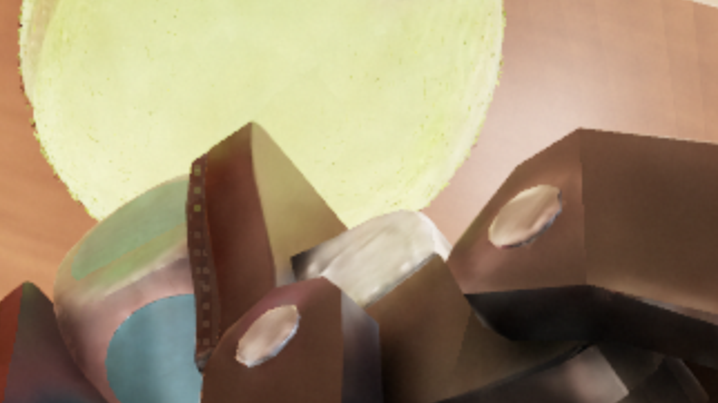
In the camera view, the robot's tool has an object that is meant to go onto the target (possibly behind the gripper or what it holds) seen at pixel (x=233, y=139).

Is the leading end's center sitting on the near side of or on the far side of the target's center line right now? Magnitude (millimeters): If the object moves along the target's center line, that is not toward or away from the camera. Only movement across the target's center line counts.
Near side, 2 mm

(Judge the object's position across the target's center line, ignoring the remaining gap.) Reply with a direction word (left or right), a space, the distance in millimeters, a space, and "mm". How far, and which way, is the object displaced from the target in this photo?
left 2 mm

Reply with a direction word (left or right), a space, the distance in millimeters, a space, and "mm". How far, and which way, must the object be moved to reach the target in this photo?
right 2 mm

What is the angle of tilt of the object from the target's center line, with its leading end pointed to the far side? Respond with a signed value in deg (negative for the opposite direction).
+5

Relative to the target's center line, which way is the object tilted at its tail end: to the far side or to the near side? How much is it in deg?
Near side, 5°

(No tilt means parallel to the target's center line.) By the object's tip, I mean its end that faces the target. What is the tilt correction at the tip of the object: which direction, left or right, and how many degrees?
Right, 4°

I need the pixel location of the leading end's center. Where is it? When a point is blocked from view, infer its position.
(194, 256)

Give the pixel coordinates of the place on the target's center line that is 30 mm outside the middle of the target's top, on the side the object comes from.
(207, 266)

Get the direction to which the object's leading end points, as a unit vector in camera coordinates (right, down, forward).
[0.10, -0.45, 0.89]

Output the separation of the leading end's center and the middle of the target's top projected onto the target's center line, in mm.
32 mm

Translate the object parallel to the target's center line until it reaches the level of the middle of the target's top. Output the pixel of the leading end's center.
(223, 124)

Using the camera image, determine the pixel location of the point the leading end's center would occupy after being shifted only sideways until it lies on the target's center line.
(205, 274)
